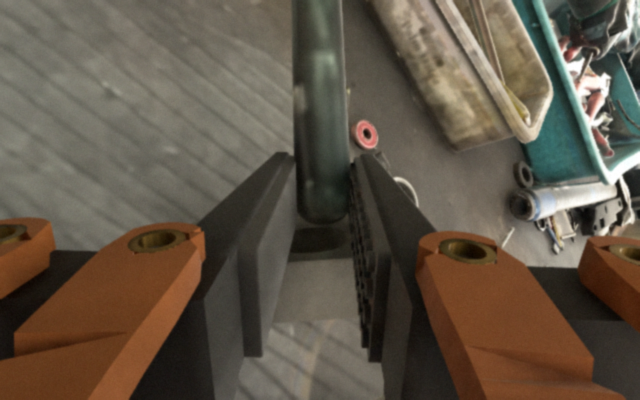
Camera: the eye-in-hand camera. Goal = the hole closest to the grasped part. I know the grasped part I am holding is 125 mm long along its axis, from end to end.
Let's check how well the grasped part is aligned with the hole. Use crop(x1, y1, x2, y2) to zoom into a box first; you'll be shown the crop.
crop(180, 0, 470, 290)
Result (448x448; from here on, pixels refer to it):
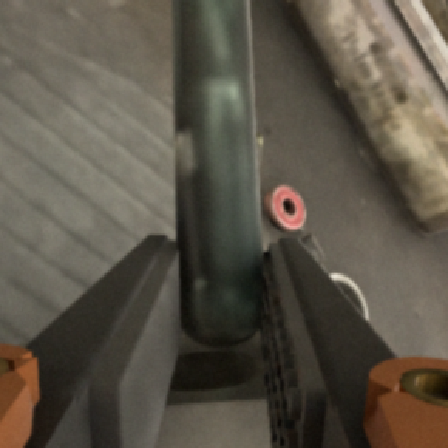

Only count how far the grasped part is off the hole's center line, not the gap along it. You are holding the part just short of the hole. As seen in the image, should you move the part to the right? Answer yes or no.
No

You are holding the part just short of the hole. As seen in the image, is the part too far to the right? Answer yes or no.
Yes

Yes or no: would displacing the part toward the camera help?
Yes

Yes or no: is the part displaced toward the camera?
No

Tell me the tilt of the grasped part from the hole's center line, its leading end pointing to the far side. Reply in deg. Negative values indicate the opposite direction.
3

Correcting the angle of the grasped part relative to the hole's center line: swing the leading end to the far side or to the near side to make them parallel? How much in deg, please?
3° to the near side

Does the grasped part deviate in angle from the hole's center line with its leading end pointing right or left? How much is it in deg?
1° right

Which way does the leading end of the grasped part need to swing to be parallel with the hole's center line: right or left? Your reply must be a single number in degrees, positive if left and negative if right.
1
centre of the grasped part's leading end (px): (223, 345)
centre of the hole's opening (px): (203, 369)
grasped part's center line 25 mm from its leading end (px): (215, 227)
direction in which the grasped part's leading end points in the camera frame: [0.06, 0.92, 0.38]
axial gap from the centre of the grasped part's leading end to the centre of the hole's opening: 1.3 mm
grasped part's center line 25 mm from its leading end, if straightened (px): (217, 225)
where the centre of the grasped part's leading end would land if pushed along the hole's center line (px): (223, 350)
